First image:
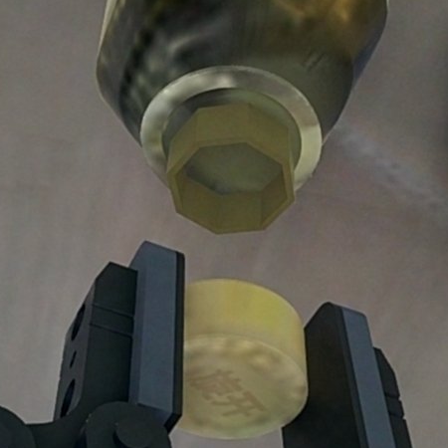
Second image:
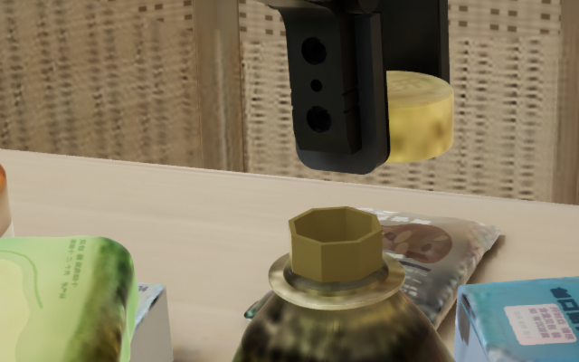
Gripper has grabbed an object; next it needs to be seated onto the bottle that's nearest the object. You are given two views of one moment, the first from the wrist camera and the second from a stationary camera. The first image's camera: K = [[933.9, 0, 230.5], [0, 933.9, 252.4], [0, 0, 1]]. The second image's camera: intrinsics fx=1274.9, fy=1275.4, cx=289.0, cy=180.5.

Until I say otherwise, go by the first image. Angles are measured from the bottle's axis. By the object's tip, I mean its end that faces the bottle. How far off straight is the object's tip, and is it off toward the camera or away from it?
2°, toward the camera

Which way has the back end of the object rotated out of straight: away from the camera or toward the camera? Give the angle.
Away from the camera, 2°

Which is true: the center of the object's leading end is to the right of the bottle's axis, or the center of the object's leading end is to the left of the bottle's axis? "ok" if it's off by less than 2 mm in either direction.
ok
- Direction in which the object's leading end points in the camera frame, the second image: [0.00, 0.93, 0.37]
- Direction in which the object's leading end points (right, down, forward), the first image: [0.03, -0.71, 0.70]
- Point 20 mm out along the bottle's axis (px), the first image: (227, 261)
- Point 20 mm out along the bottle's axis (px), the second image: (333, 152)

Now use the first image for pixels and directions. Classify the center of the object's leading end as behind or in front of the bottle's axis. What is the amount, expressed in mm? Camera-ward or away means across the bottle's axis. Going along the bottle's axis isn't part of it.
14.9 mm behind

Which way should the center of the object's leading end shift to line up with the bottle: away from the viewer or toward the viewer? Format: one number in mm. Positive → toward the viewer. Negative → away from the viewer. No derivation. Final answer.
14.9
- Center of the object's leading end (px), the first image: (221, 330)
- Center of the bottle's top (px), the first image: (231, 187)
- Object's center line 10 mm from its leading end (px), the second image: (393, 104)
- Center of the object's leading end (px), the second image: (392, 142)
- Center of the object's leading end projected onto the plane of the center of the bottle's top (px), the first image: (226, 244)
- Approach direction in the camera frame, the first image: [0.03, -0.69, 0.72]
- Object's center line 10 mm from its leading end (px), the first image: (219, 374)
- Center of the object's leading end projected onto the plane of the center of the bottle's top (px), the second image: (392, 226)
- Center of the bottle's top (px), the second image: (334, 225)

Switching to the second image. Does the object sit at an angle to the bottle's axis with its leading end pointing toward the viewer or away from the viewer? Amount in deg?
0°
